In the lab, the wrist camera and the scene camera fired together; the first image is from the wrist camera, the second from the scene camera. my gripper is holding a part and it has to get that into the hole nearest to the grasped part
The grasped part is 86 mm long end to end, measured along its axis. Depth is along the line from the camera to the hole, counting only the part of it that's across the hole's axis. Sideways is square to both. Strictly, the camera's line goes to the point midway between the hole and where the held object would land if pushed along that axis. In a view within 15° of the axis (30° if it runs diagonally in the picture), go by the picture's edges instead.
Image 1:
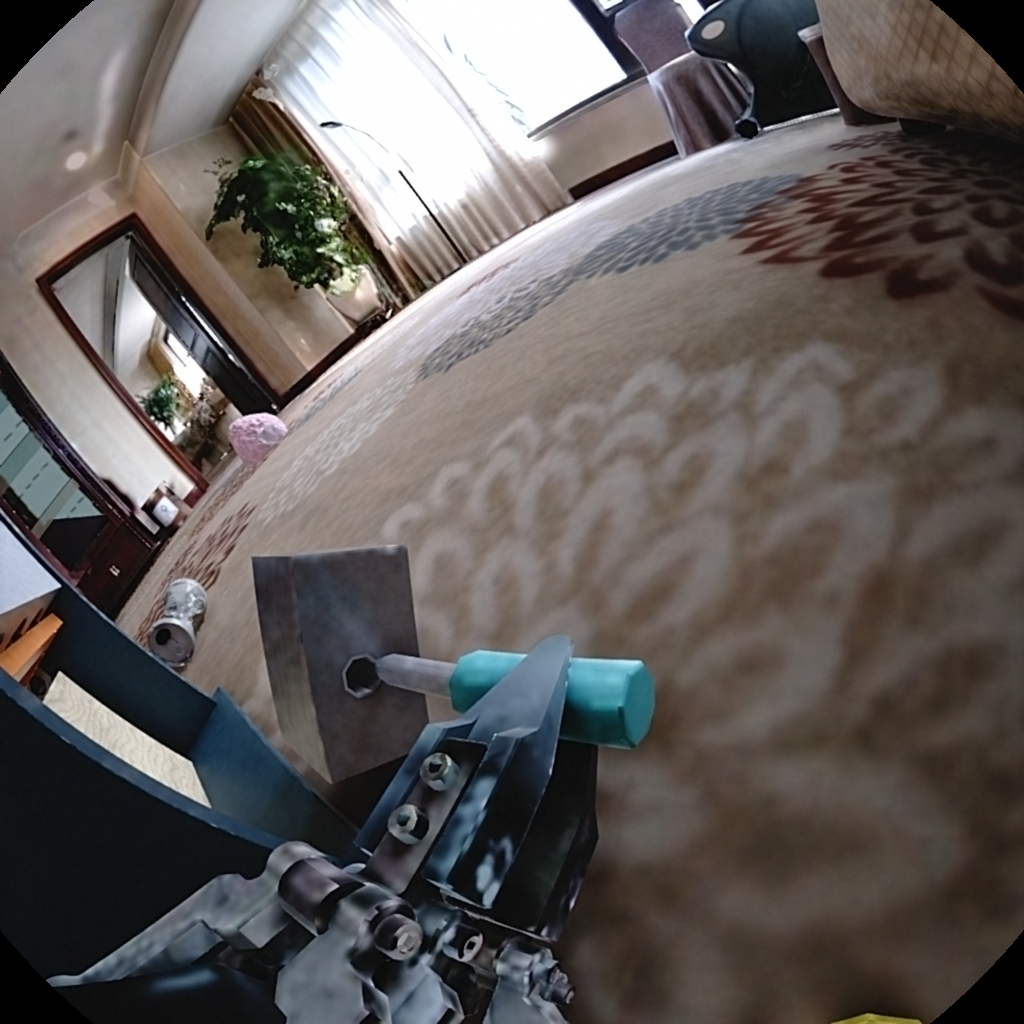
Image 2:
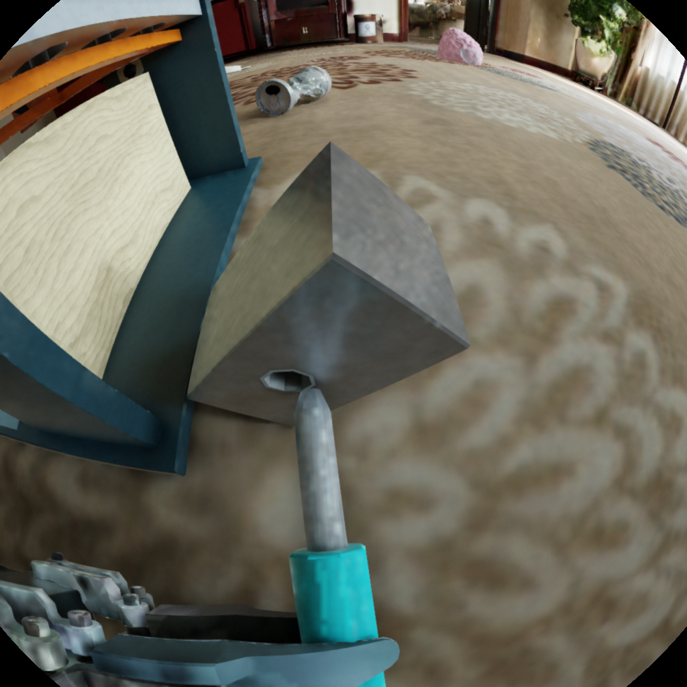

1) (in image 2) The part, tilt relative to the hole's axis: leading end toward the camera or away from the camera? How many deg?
toward, 1 deg

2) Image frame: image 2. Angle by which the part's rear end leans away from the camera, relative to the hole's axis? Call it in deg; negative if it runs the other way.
1

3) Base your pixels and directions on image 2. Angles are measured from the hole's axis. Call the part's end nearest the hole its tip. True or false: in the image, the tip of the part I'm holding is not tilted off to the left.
False

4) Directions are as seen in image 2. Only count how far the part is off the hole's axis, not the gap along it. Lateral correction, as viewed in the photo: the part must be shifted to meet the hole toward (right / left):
Left

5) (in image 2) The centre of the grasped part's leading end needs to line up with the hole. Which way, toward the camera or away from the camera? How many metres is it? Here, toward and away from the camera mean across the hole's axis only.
toward, 0.002 m

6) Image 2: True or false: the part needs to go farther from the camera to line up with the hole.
False
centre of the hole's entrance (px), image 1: [362, 675]
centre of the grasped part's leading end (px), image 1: [380, 666]
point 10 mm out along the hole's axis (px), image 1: [378, 682]
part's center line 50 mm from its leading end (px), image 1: [501, 689]
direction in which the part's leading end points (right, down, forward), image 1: [-0.79, 0.12, 0.61]
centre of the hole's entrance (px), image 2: [288, 381]
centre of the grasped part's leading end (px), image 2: [310, 391]
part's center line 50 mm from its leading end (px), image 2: [333, 587]
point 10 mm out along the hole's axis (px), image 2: [286, 418]
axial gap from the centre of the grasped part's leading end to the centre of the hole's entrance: 0.002 m
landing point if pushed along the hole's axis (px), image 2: [310, 385]
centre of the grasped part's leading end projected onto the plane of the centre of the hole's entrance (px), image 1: [377, 665]

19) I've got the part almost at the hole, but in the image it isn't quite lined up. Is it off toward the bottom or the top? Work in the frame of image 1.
top

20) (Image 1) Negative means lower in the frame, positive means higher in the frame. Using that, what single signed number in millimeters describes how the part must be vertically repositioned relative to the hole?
-5 mm
